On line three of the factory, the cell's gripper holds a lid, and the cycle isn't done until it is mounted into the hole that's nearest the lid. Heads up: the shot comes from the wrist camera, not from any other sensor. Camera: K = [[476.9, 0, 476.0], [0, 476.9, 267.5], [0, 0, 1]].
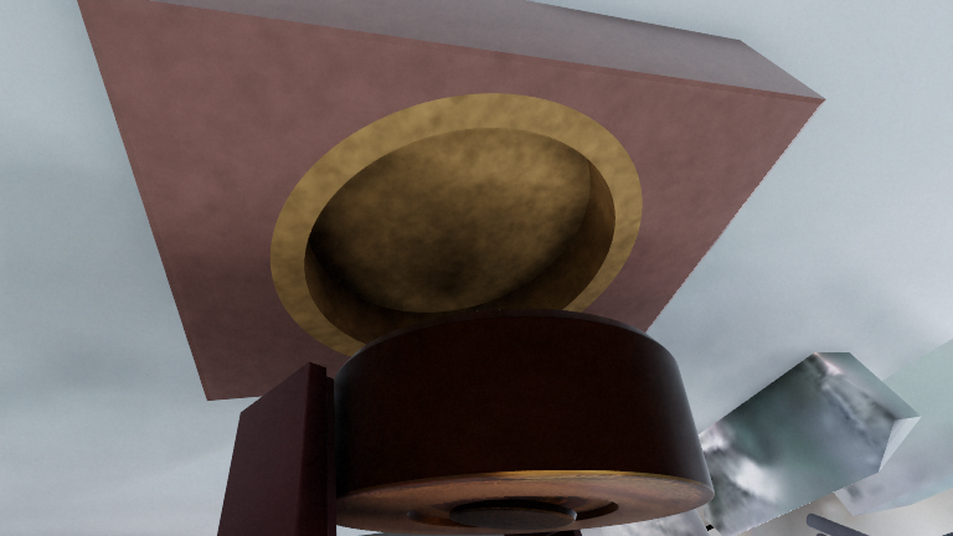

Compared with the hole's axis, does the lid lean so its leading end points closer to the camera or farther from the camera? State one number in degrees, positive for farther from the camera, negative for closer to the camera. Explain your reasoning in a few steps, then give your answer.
If it were straight, the lid would be seen about 63° from end-on
It's seen about 69° from end-on
Its rear end leans 69 - 63 = 6° farther from the camera, so its leading end points closer to the camera
Answer: -6
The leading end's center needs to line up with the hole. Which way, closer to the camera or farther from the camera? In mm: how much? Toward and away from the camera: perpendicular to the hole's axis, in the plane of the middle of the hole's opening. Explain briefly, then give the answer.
Leading end at x=503, y=384, hole at x=468, y=266
Gap along the axis ≈ 33.1 mm
Pushed straight in, it lands at x=473, y=284
Its miss has a component of 18.3 px farther from the camera
Scale that way ≈ 2.29 px/mm
Offset = 18.3 / 2.29 = 8.0 mm
Answer: 8.0 mm closer
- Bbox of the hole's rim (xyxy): [304, 129, 615, 354]
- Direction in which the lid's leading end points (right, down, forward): [-0.03, -0.82, 0.57]
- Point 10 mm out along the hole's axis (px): x=476, y=293
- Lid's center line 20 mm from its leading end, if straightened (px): x=527, y=465
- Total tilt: 14°
